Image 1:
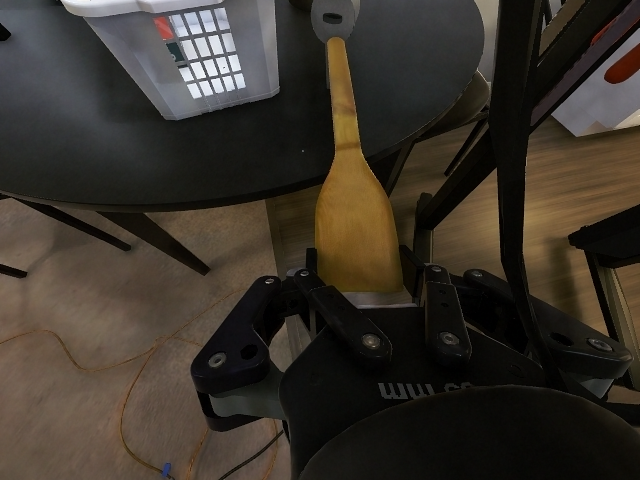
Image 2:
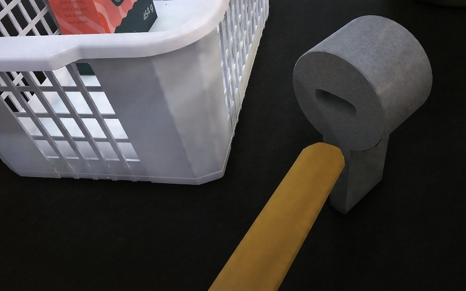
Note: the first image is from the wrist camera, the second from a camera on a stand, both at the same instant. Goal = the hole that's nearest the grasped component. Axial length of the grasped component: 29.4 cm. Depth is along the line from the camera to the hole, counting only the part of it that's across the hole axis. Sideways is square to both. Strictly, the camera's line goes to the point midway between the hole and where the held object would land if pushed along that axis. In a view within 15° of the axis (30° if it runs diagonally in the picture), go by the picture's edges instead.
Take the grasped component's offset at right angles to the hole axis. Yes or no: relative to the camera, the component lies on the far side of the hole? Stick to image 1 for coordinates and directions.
Yes
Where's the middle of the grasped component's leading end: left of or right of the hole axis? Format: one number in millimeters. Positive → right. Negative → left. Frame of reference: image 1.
12.6
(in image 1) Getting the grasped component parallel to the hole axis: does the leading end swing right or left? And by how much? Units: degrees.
right, 16°
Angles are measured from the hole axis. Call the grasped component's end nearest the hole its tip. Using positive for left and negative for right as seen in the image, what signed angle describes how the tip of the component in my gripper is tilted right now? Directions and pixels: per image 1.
16°
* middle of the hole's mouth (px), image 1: (332, 18)
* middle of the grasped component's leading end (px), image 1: (335, 40)
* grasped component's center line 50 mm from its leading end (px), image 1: (338, 66)
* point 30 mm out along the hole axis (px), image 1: (326, 31)
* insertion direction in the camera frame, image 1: [0.24, -0.88, 0.41]
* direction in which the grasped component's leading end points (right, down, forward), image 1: [-0.03, -0.93, 0.37]
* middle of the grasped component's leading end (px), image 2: (328, 148)
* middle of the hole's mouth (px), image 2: (335, 103)
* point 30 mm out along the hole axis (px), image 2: (289, 139)
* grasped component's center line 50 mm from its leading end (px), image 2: (276, 236)
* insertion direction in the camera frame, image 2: [0.74, -0.55, 0.40]
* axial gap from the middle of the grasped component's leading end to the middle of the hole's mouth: 13.4 mm
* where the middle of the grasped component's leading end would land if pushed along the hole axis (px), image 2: (347, 132)
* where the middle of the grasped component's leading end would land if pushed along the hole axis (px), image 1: (337, 34)
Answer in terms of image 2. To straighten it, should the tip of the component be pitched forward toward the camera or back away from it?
The tip should be pitched forward toward the camera.
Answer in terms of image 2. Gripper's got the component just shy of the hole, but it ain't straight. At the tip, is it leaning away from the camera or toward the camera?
Away
